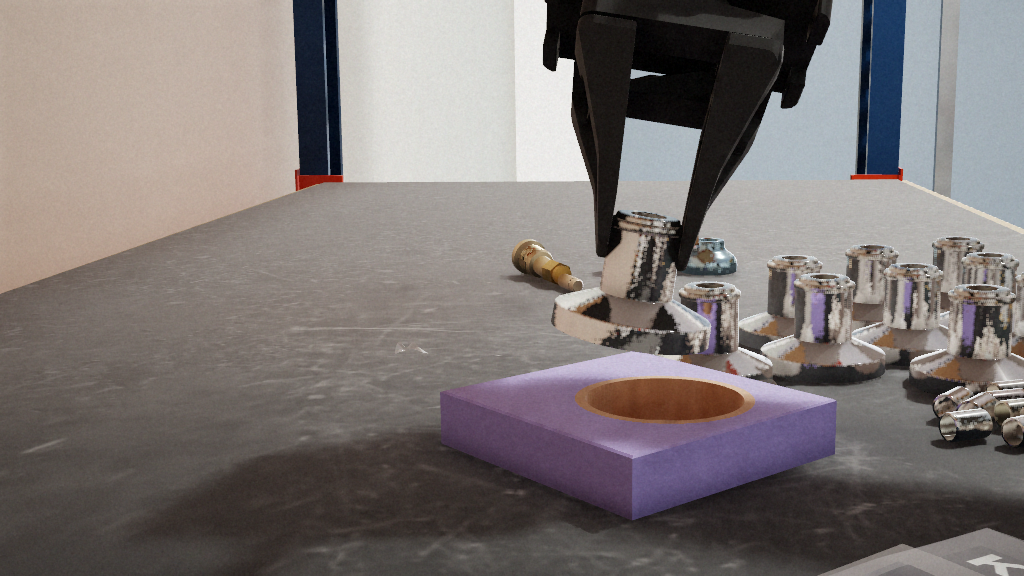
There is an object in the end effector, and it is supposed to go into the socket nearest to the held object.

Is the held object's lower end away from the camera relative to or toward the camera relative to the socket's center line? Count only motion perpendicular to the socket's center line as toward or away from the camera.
Toward

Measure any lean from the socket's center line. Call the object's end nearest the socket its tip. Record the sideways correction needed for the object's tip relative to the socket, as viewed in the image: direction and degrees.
Right, 9°

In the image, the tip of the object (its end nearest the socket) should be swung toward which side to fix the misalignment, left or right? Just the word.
right
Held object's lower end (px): (629, 333)
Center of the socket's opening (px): (664, 398)
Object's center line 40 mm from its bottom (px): (647, 223)
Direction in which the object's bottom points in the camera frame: [-0.15, 0.97, 0.19]
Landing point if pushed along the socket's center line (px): (629, 400)
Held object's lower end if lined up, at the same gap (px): (664, 331)
